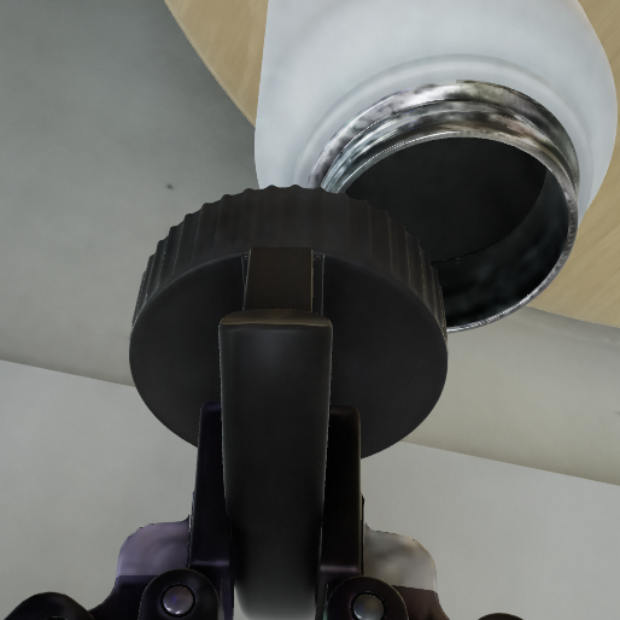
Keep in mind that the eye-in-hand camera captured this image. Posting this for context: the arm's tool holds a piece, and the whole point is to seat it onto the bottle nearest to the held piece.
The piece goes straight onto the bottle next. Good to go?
No. Shift the piece 35.9 mm right and 6.4 mm toward the camera. Then guide it straight on.
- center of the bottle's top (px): (444, 245)
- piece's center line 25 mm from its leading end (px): (284, 391)
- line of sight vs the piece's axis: 42°
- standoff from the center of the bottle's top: 11.3 mm
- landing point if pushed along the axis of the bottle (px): (289, 279)
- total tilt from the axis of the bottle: 0°
